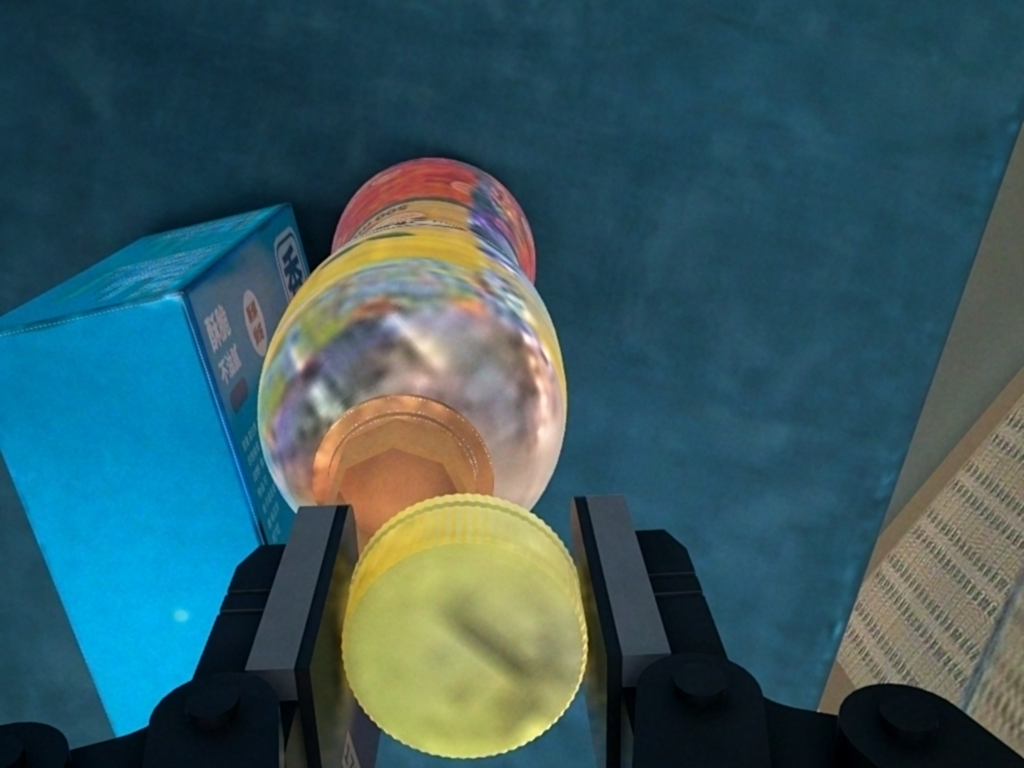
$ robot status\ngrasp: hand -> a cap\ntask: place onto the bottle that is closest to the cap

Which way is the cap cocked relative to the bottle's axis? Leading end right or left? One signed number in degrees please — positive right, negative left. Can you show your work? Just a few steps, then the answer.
Leading end at [465, 601]
10 mm back along its center line: [463, 637]
If it were straight, that would be at [464, 641]
The difference has a component of 0.6 px left
At about 8.15 px/mm, that's 0.6 / 8.15 = 0.1 mm
Its rear end leans asin(0.1 / 10) = 1° that way, so its leading end points right
Answer: +1
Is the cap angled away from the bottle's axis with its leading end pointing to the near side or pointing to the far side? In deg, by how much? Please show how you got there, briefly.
If it were straight, the cap would be seen about 29° from end-on
It's seen about 26° from end-on
Its rear end leans 29 - 26 = 3° to the near side, so its leading end points to the far side
Answer: far side, 3°
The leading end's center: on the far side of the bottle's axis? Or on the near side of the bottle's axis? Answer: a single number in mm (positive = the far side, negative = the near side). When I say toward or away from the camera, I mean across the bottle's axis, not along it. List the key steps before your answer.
Leading end at [465, 601], bottle at [398, 510]
Gap along the axis ≈ 35.4 mm
Pushed straight on, it lands at [470, 493]
Its miss has a component of 25.1 px to the near side
Scale that way ≈ 5.61 px/mm
Offset = 25.1 / 5.61 = 4.5 mm
Answer: -4.5
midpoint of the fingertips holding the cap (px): [465, 585]
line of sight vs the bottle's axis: 25°
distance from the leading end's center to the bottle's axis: 12.2 mm
